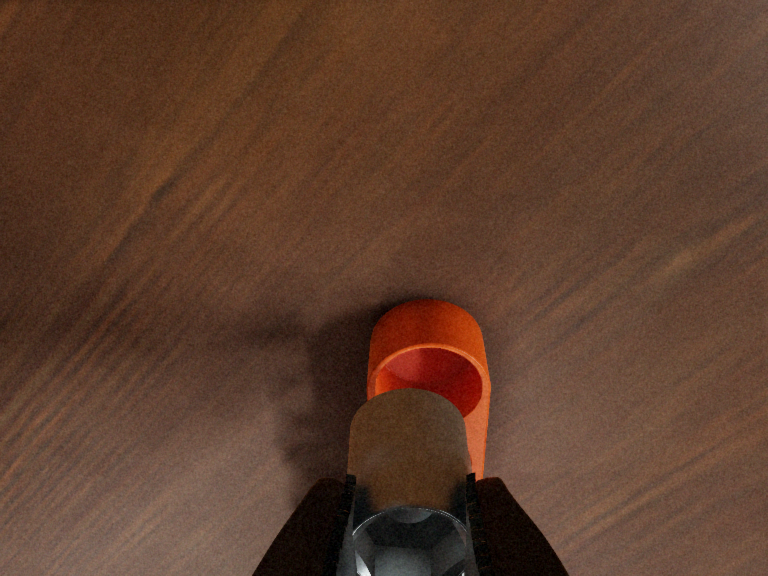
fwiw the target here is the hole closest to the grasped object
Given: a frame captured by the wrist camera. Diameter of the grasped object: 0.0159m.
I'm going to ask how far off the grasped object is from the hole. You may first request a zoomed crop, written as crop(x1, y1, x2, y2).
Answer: crop(260, 186, 650, 576)
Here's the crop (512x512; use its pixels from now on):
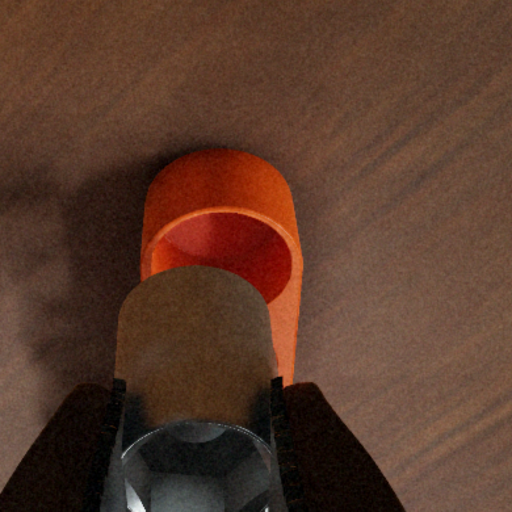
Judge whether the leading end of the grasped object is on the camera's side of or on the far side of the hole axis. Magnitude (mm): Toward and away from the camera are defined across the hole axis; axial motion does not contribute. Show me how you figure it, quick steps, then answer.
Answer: Leading end at [194, 320], hole at [221, 267]
Gap along the axis ≈ 11.5 mm
Pushed straight in, it lands at [193, 247]
Its miss has a component of 19.8 px towards the camera
Scale that way ≈ 6.59 px/mm
Offset = 19.8 / 6.59 = 3.0 mm
Final answer: 3.0 mm to the camera's side
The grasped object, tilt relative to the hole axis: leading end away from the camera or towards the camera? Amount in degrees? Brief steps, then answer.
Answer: If it were straight, the grasped object would be seen about 45° from end-on
It's seen about 42° from end-on
Its rear end leans 45 - 42 = 3° towards the camera, so its leading end points away from the camera
Final answer: 3° away
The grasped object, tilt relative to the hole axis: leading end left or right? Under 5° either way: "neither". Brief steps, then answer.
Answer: Leading end at [194, 320]
20 mm back along its center line: [198, 475]
If it were straight, that would be at [196, 482]
The difference has a component of 2.9 px right
At about 11.24 px/mm, that's 2.9 / 11.24 = 0.3 mm
Its rear end leans asin(0.3 / 20) = 1° that way, so its leading end points left
Final answer: neither
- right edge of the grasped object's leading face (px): [269, 318]
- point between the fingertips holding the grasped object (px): [198, 439]
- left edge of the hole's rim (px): [151, 268]
